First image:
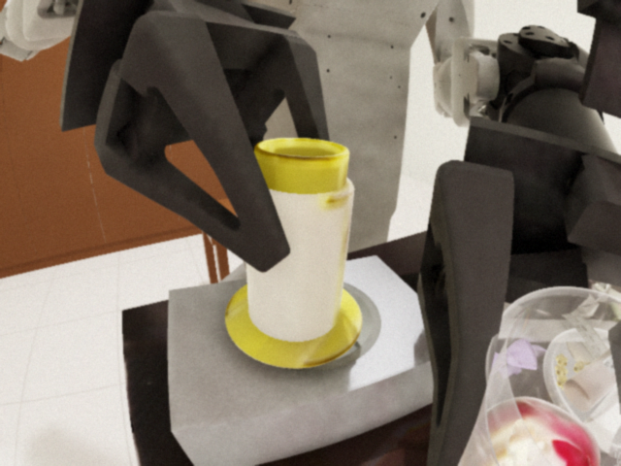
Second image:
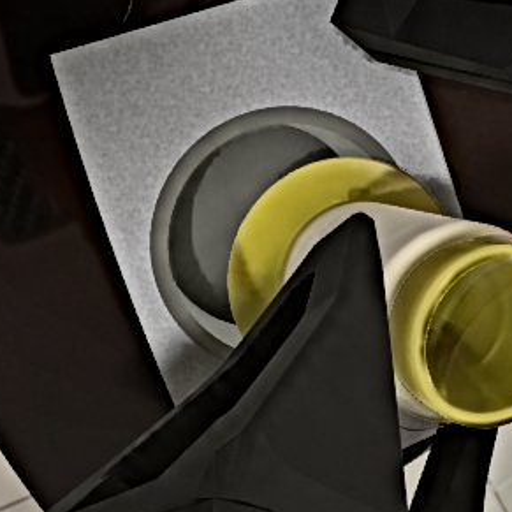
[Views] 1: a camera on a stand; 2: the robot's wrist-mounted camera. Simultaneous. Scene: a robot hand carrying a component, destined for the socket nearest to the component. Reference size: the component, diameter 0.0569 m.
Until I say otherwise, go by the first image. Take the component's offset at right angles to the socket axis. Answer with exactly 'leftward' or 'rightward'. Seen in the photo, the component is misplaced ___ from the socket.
leftward
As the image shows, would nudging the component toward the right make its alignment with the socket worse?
No
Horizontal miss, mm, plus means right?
-6.9 mm
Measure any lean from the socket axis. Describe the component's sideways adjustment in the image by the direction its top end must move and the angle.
Left, 3.0°
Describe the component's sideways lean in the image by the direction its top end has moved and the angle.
Right, 3.0°
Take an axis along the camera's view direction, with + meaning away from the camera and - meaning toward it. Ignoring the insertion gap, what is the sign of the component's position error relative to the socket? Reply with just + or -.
-
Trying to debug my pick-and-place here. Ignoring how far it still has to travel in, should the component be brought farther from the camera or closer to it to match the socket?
Farther
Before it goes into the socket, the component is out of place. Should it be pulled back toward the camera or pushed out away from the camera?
Pushed out
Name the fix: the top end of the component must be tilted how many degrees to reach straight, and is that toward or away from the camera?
1.5 degrees away from the camera
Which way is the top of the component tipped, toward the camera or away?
toward
